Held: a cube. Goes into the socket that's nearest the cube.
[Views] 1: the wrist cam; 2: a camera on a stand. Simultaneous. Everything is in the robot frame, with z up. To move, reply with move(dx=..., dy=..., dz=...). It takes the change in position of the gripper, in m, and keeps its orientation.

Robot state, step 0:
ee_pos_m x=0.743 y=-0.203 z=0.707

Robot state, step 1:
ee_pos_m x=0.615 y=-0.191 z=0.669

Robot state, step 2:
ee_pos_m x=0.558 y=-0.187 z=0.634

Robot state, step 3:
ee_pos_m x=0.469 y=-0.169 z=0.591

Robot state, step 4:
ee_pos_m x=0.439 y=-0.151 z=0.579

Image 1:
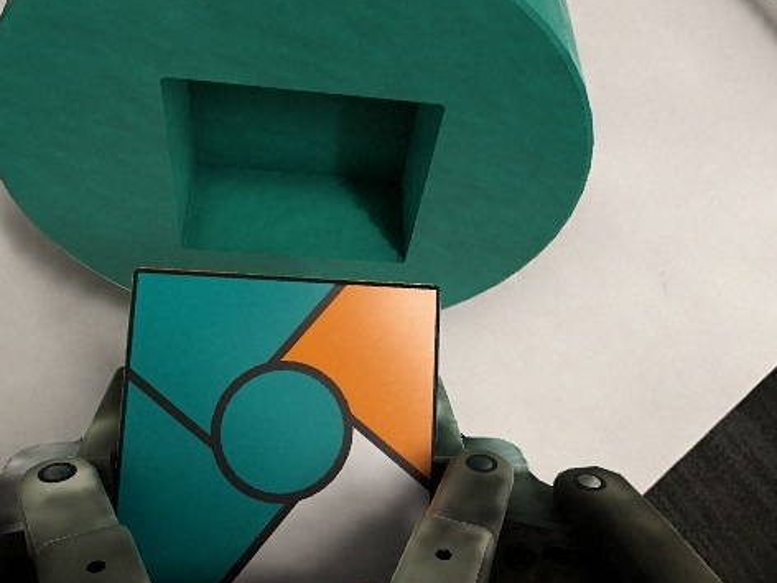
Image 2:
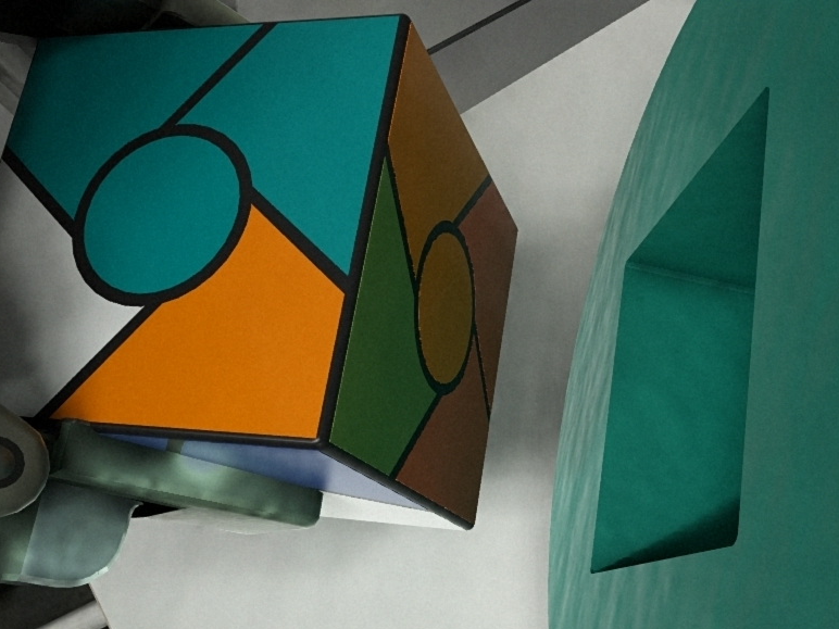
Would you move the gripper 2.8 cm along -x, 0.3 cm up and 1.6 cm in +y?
move(dx=-0.028, dy=0.016, dz=0.003)
